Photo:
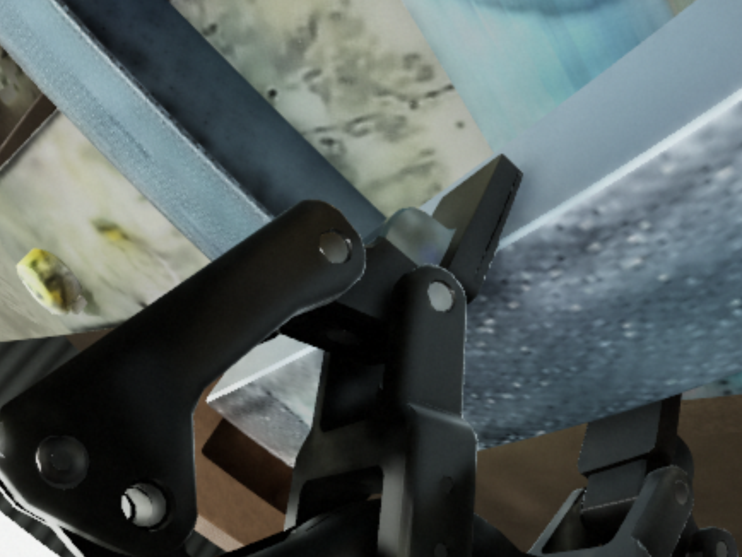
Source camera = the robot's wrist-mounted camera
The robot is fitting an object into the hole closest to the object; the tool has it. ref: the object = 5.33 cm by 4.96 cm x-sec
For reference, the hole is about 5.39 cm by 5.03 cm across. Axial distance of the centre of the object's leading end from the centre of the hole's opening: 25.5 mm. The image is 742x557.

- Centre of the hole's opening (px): [278, 442]
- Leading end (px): [290, 395]
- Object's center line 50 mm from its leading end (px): [356, 368]
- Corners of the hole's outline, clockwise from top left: [261, 360], [348, 432], [297, 523], [199, 451]
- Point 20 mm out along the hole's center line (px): [302, 441]
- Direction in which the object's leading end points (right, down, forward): [-0.56, 0.50, 0.66]
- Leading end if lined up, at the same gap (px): [309, 440]
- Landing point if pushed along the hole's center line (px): [261, 401]
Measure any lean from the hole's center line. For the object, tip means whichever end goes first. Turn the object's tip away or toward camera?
toward
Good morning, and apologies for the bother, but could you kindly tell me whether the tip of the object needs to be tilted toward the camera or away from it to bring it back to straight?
Toward
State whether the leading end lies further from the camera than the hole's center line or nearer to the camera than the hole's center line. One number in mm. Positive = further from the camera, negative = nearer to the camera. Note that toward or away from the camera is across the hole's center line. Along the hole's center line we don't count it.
-5
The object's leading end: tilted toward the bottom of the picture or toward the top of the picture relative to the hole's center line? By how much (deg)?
Down, 5 degrees
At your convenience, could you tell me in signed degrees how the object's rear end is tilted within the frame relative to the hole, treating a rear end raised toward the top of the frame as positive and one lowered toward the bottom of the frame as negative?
+5°
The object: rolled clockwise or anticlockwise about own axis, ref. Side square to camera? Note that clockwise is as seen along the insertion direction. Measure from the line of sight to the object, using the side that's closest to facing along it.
Anticlockwise
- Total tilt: 6 degrees
